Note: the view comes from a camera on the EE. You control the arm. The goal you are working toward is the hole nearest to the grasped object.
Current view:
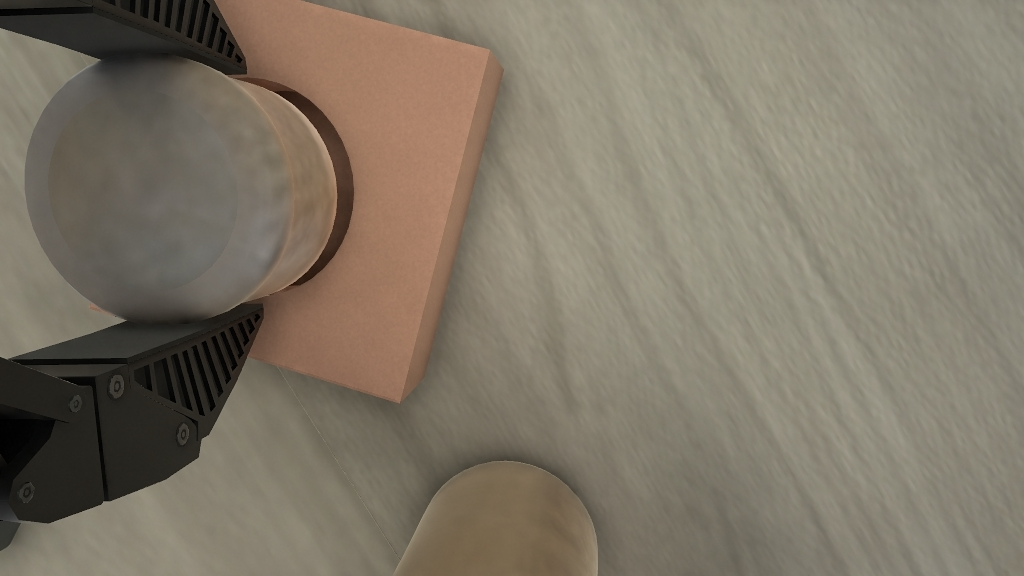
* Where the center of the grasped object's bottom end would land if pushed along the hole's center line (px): (246, 192)
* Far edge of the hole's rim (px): (148, 187)
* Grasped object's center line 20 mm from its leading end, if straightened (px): (196, 191)
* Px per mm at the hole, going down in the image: 3.3
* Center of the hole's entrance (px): (249, 189)

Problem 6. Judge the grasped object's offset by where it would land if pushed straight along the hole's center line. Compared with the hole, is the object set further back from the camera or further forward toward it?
Further back

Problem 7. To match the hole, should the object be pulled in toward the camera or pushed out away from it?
Pulled in
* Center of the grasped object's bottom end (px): (234, 192)
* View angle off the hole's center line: 28 deg
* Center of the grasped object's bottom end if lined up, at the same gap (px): (236, 188)

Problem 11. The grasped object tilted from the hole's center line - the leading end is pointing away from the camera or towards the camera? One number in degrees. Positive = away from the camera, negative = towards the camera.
1

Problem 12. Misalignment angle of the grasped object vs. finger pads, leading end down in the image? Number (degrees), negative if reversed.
0
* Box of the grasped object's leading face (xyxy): [133, 82, 338, 297]
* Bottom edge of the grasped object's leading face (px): (238, 298)

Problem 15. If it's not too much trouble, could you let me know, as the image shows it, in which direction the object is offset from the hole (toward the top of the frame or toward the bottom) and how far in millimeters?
Toward the bottom of the frame, 1 mm

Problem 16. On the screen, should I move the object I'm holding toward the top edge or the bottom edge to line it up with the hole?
top
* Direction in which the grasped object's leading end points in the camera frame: [0.10, -0.14, 0.99]
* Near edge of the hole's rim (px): (354, 191)
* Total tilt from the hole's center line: 1 deg
